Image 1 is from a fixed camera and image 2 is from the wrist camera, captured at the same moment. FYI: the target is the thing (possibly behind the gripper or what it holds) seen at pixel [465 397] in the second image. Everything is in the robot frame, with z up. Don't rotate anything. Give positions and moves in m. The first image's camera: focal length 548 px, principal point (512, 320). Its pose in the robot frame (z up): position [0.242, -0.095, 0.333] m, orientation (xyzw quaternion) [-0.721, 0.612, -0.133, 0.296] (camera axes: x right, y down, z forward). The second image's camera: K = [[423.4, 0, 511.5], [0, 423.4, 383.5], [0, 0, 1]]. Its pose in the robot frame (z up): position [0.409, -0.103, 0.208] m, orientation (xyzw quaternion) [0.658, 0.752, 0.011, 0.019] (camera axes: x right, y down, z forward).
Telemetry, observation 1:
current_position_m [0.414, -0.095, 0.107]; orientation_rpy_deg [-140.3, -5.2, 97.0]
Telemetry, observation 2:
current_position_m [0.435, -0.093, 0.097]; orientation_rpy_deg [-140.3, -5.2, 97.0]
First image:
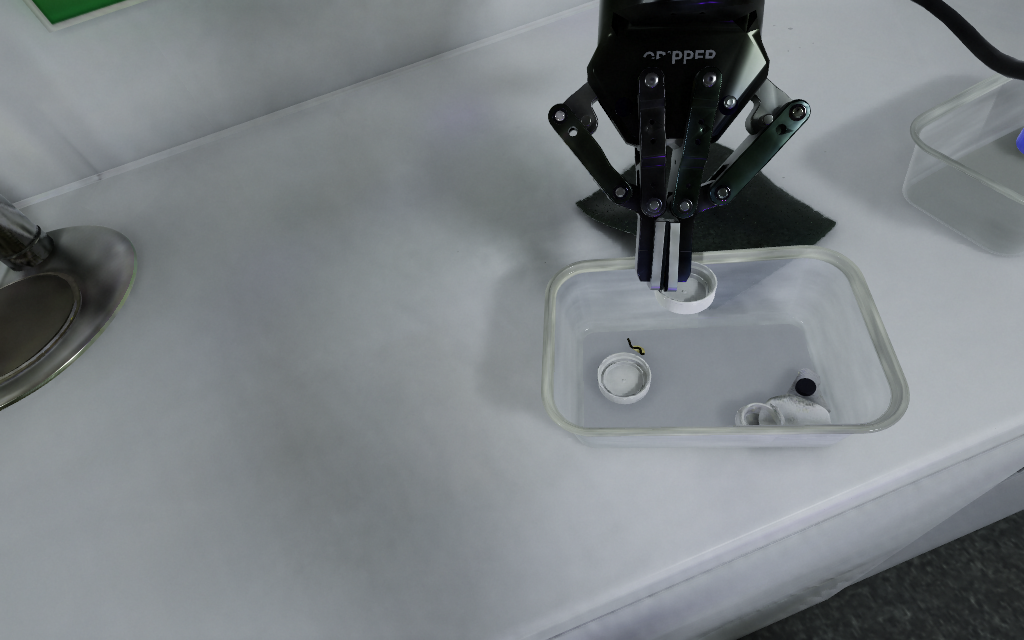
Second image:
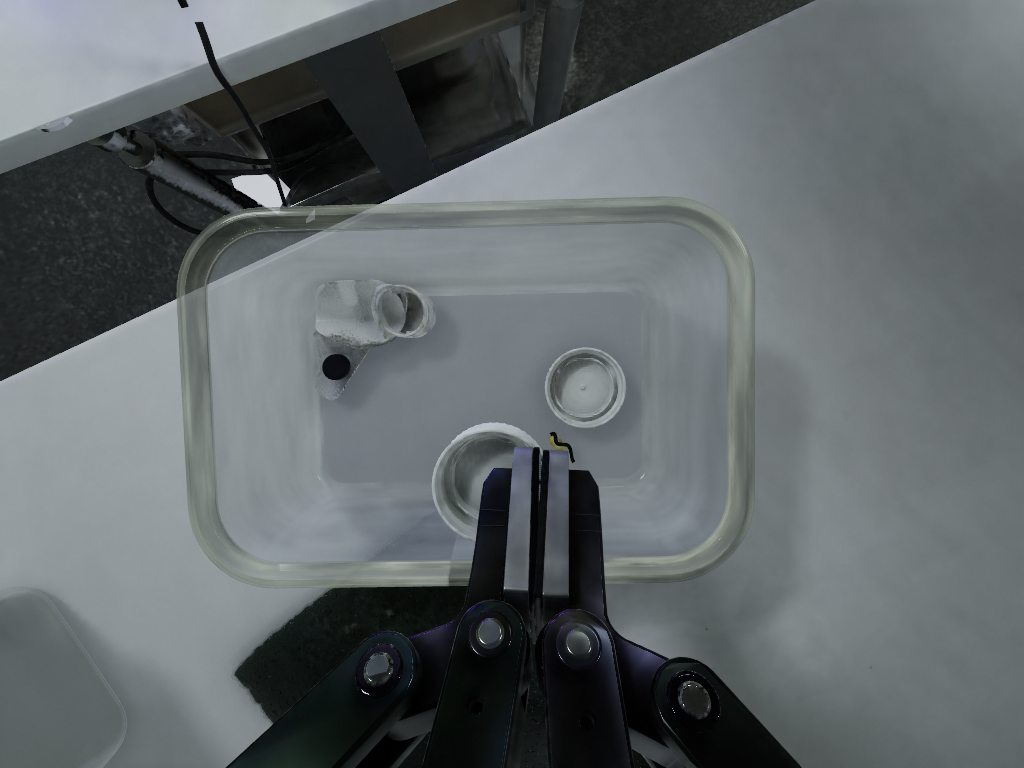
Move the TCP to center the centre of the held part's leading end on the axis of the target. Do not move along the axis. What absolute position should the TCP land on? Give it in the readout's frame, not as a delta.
[0.414, -0.105, 0.097]
